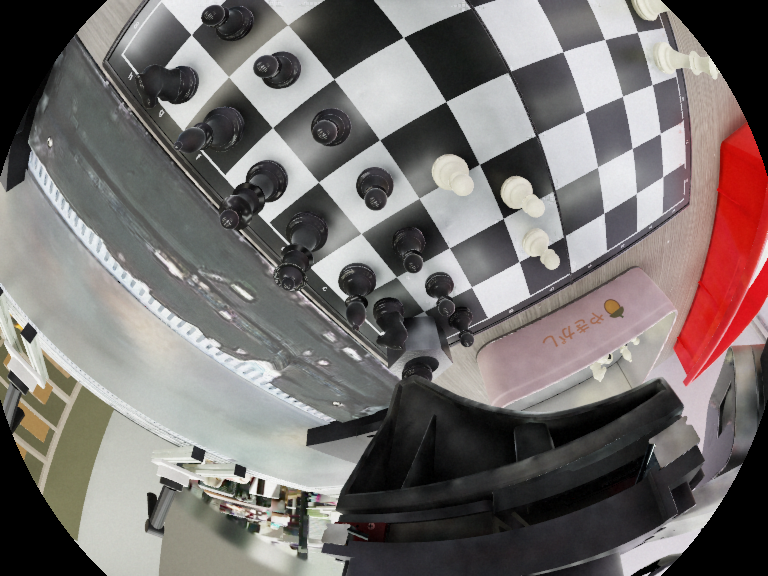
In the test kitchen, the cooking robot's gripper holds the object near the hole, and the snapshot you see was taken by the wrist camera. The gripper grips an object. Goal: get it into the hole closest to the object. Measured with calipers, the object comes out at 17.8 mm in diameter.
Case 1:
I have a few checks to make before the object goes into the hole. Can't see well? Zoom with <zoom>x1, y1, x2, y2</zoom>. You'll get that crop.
<zoom>360, 310, 460, 410</zoom>
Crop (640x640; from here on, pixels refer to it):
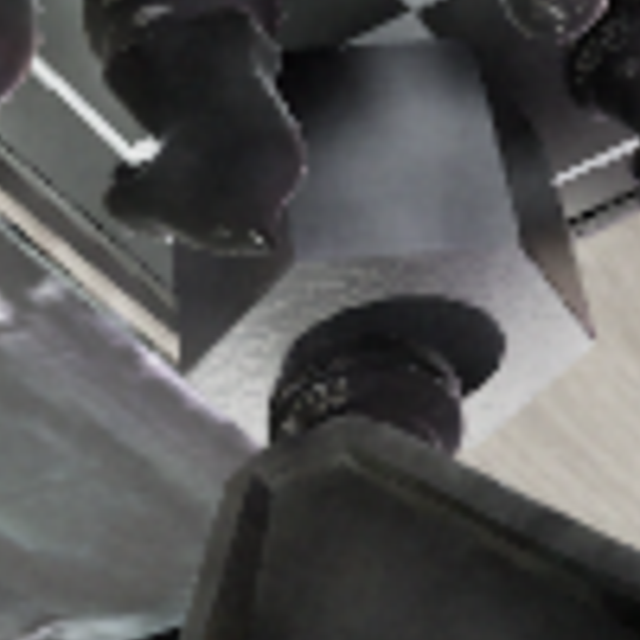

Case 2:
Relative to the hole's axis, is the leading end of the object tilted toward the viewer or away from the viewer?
Away

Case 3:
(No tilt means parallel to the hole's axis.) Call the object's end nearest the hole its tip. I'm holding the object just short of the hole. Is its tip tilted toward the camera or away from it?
Away from the camera.

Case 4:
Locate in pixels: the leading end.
[362, 396]

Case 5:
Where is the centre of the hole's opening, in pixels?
[393, 363]

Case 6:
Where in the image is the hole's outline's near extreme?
[383, 298]

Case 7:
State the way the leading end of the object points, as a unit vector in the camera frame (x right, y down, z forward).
[0.02, -0.49, 0.87]

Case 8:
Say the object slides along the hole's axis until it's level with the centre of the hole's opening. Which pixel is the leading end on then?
[357, 365]

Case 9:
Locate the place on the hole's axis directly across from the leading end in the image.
[398, 394]

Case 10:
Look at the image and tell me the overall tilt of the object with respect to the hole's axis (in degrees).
11 degrees
